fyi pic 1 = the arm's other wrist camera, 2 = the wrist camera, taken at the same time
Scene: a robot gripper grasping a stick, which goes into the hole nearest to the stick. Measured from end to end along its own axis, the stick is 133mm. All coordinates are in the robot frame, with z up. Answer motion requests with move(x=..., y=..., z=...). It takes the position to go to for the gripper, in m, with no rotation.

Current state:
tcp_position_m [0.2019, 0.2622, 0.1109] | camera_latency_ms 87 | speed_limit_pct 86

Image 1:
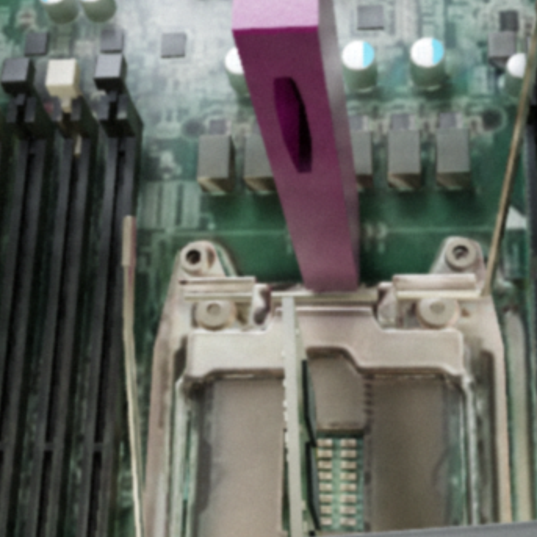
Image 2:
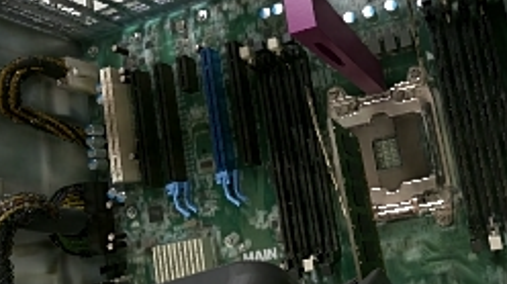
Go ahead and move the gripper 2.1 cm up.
move(x=0.2019, y=0.2622, z=0.1319)
